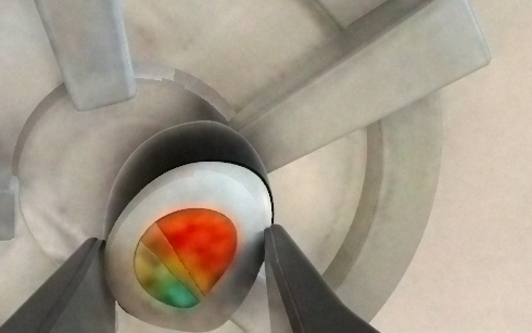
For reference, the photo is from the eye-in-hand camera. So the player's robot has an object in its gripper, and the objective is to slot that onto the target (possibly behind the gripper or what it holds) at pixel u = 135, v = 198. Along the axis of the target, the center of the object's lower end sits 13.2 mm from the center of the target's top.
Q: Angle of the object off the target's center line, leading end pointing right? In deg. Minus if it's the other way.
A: 1

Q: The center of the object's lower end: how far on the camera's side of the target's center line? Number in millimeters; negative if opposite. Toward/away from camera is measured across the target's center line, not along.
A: 2.9

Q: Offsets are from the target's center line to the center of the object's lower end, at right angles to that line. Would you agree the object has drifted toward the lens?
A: Yes

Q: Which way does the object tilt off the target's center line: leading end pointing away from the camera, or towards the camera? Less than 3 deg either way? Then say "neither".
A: away
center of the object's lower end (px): (186, 205)
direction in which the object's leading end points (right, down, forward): [-0.03, -0.36, 0.93]
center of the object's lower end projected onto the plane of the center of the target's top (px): (180, 178)
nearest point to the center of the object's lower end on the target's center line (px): (138, 227)
